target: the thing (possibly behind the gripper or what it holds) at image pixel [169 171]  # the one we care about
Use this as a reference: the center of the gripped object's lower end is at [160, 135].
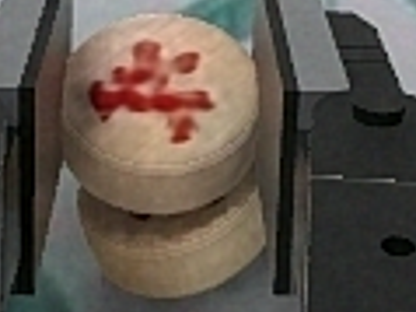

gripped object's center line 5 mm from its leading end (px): [160, 108]
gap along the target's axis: 6 mm
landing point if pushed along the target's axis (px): [171, 172]
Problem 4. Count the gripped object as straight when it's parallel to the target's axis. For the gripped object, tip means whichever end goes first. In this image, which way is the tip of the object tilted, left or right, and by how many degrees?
Left, 12 degrees
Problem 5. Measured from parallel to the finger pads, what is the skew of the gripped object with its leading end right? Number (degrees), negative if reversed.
0
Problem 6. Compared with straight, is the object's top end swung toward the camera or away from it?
The top end is swung toward the camera.
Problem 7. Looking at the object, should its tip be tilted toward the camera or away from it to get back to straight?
toward
